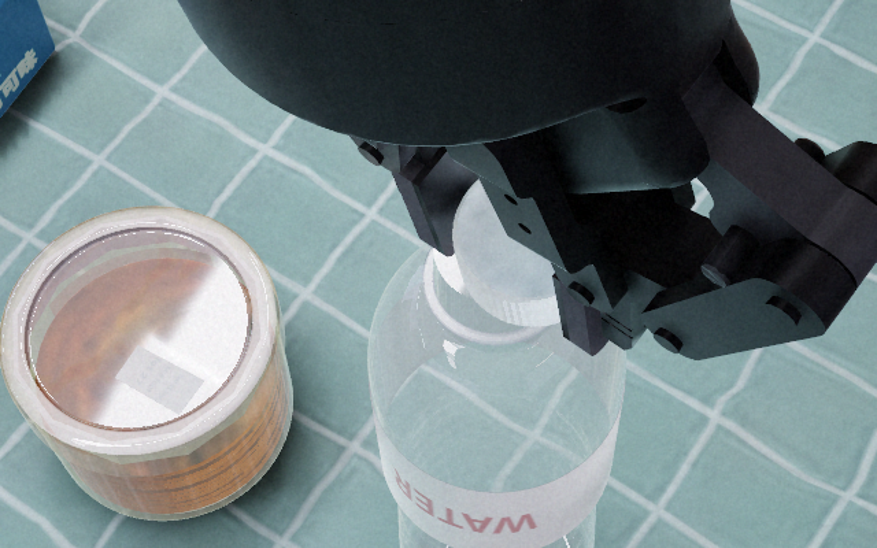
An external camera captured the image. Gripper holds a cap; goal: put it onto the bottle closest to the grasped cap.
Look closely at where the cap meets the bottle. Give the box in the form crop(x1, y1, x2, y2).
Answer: crop(350, 100, 690, 440)
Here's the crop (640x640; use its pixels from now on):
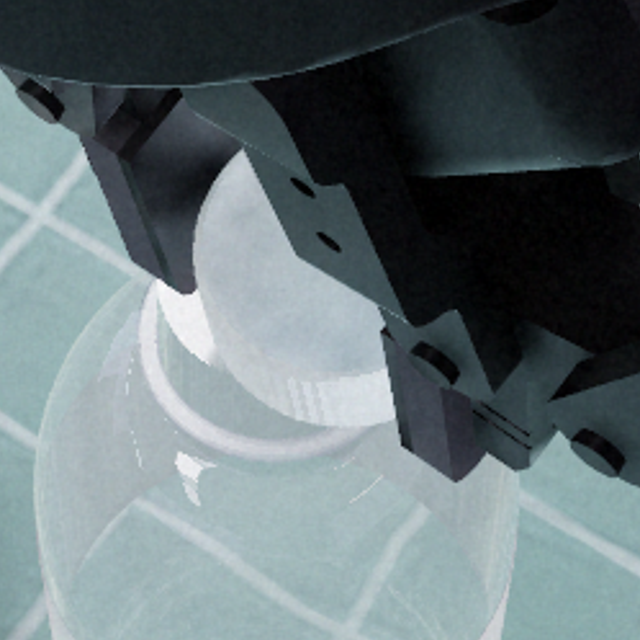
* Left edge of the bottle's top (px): (153, 271)
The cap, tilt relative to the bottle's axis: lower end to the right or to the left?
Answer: Right
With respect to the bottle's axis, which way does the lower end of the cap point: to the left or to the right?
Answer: Right
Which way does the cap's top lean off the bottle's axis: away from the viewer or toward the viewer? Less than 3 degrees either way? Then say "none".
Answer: Toward
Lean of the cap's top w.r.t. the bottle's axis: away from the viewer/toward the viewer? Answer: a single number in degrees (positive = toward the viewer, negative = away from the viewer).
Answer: 8
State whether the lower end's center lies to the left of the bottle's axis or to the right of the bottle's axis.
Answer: Right
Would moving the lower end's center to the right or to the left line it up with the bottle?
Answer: Left
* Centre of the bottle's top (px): (275, 274)
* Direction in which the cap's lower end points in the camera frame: [0.14, 0.35, 0.93]
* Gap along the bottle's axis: 5 mm
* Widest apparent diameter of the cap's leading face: 290 px
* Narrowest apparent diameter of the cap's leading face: 268 px
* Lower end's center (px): (349, 291)
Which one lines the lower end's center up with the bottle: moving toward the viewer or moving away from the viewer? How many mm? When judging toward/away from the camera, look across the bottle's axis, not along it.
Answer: Away, 5 mm
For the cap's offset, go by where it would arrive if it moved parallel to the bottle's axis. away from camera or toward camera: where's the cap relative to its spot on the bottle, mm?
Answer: toward camera, 5 mm
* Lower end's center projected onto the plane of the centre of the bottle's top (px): (348, 313)
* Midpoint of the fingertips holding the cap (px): (350, 279)
